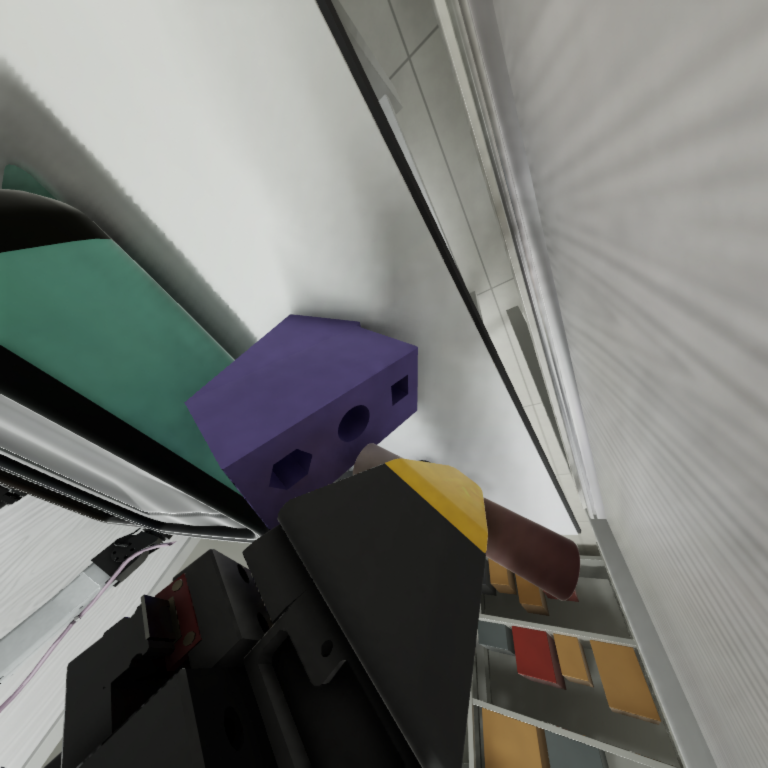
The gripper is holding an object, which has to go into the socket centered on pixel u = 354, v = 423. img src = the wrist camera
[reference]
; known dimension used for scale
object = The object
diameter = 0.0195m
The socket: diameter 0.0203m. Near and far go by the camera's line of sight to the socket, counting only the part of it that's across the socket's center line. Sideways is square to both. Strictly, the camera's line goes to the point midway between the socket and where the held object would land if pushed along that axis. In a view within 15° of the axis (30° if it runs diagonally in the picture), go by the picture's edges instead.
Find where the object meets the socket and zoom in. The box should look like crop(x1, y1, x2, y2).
crop(280, 370, 440, 530)
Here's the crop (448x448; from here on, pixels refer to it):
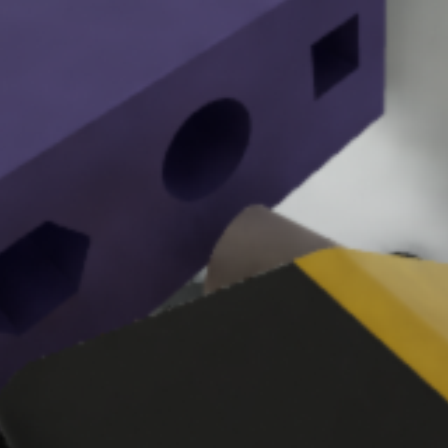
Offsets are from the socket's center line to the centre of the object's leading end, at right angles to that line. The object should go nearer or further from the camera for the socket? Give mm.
Nearer, 12.9 mm.
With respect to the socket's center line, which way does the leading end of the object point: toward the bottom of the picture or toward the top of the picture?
down
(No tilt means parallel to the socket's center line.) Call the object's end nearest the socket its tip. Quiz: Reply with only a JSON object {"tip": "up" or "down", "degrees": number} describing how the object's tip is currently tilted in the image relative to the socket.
{"tip": "down", "degrees": 10}
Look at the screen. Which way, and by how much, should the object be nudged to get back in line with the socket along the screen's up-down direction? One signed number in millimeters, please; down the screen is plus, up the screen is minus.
-11.6 mm
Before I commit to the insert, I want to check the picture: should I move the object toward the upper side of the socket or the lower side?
Move it toward the upper side in the picture.
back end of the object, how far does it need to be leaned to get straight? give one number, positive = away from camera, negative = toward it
-9°
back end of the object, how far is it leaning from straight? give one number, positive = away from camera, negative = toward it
+9°
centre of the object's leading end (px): [234, 253]
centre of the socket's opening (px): [209, 150]
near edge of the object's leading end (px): [216, 240]
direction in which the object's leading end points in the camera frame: [-0.85, -0.31, 0.42]
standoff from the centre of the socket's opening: 9.0 mm
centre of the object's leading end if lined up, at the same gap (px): [243, 174]
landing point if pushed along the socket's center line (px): [202, 227]
